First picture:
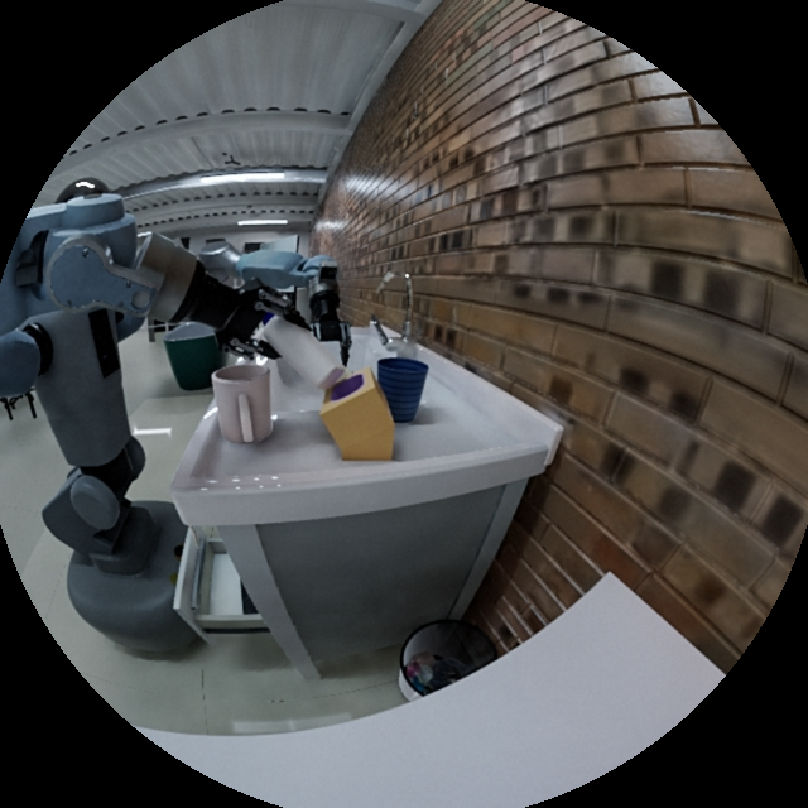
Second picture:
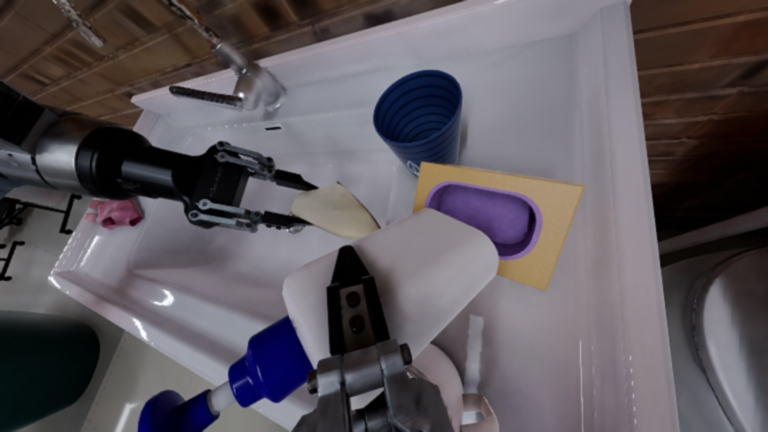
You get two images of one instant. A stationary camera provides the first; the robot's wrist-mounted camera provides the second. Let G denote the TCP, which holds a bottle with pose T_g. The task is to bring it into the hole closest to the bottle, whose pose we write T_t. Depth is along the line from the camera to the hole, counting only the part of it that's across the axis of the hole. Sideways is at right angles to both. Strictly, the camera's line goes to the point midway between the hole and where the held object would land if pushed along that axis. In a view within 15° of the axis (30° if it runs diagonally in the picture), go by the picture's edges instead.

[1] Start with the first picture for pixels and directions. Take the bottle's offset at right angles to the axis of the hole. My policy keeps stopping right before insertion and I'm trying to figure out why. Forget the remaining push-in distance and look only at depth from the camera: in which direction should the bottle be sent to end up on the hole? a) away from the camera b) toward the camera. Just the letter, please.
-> b
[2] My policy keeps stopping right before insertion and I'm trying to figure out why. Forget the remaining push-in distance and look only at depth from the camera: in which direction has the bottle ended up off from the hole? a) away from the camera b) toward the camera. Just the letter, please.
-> a
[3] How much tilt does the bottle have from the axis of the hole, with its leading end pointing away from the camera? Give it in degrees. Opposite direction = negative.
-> -24
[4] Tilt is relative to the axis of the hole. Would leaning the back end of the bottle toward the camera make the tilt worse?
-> No
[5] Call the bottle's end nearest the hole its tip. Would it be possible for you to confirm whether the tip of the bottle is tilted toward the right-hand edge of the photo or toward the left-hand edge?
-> It is tilted toward the right-hand edge.
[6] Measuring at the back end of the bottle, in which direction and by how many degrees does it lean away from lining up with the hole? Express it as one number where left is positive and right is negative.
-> +16°
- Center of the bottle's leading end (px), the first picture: x=332, y=379
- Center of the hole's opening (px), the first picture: x=347, y=386
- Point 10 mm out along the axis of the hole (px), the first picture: x=344, y=380
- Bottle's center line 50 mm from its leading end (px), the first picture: x=307, y=354
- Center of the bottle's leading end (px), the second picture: x=455, y=239
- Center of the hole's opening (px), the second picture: x=475, y=219
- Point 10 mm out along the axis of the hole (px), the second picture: x=472, y=221
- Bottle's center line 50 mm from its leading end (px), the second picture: x=402, y=275
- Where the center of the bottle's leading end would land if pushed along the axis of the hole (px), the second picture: x=461, y=234
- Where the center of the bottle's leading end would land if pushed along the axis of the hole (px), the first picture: x=338, y=389
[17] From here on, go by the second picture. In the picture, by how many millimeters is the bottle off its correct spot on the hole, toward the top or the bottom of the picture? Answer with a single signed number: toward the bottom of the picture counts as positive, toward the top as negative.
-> +13.1 mm
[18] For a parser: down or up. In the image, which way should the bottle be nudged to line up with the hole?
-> up
